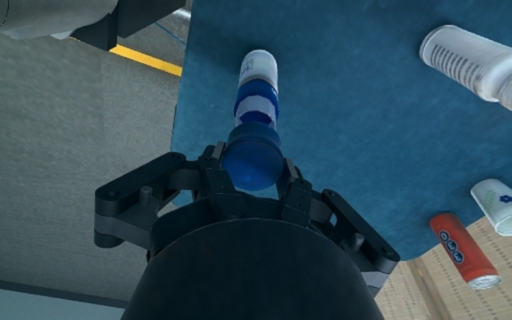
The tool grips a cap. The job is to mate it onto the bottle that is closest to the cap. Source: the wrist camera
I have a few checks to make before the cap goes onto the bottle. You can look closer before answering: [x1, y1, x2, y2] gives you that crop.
[190, 80, 290, 180]
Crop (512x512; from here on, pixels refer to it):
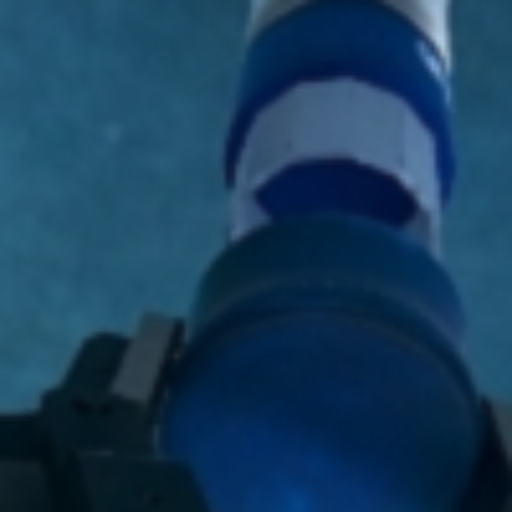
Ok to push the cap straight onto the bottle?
Not yet. Swing the cap's tail end 6 deg away from the camera, pivoting on its leading end. Shift the cap 3.1 mm toward the camera. Then slide it straight on.
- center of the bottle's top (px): (333, 247)
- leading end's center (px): (326, 338)
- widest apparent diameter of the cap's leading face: 278 px
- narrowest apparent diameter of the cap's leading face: 241 px
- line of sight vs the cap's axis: 30 deg
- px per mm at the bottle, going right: 5.5
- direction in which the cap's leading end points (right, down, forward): [0.03, -0.54, 0.84]
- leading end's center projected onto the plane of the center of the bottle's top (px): (331, 262)
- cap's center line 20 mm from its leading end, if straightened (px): (321, 414)
